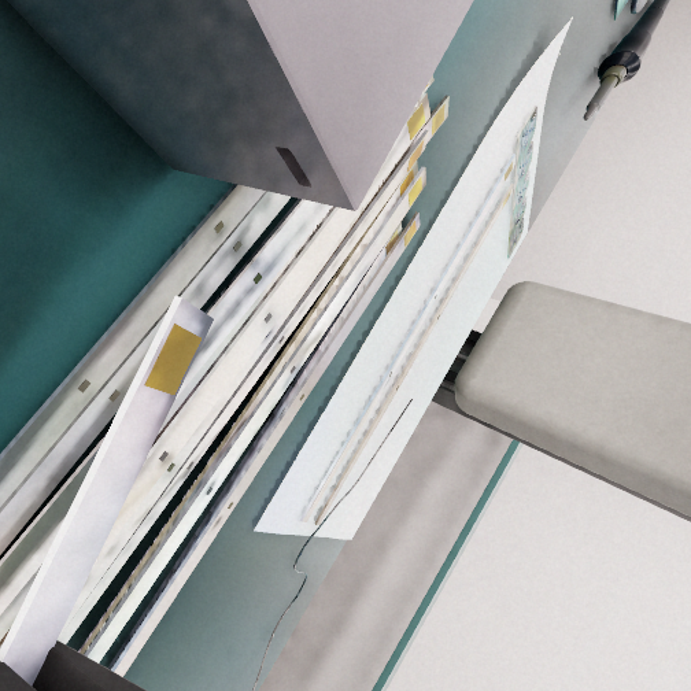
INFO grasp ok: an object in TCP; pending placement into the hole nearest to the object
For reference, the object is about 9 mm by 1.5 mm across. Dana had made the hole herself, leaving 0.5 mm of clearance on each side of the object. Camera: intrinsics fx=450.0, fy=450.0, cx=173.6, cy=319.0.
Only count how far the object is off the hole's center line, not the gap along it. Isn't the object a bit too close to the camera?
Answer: Yes
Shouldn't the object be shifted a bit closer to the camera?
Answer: No
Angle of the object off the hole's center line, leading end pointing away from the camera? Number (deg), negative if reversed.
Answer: 2
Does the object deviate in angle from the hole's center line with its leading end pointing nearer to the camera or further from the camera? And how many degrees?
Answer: further, 2°
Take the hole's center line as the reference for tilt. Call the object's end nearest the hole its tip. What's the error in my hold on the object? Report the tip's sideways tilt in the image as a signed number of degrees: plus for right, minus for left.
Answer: -3°
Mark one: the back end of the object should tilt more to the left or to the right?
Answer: left
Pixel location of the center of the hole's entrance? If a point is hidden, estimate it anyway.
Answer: [295, 168]
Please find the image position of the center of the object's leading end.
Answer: [195, 307]
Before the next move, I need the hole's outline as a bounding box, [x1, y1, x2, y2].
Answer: [274, 146, 313, 187]
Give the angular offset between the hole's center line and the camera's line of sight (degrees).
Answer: 67°
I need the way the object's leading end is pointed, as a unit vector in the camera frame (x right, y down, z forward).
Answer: [0.44, -0.90, 0.04]
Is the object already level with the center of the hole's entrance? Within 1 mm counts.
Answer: no
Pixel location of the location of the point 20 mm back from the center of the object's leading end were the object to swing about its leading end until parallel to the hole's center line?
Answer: [128, 428]
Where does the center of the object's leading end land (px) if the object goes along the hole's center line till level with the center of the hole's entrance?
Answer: [280, 154]
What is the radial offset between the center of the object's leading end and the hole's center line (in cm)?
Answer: 0.33 cm
